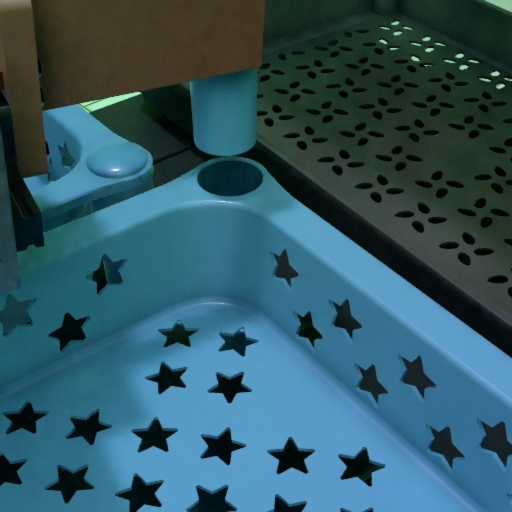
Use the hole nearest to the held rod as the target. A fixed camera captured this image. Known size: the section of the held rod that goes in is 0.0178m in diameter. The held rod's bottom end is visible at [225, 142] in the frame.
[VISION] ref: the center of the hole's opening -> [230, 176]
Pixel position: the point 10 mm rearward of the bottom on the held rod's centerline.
[224, 110]
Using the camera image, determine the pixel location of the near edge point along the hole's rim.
[230, 195]
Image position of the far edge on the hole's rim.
[229, 159]
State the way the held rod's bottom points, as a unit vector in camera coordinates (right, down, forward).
[0.01, 0.79, 0.61]
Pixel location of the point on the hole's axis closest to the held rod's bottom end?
[229, 135]
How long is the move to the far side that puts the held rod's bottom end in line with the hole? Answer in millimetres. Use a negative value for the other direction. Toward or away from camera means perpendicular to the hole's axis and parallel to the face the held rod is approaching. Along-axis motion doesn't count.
4
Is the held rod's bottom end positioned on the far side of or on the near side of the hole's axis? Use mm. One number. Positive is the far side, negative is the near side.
-4
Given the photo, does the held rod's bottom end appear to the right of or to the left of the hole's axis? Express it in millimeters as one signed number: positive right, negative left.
-1
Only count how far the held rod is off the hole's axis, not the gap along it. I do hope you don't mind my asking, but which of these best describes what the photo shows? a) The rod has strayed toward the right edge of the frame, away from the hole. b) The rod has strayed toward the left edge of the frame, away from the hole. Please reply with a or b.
b
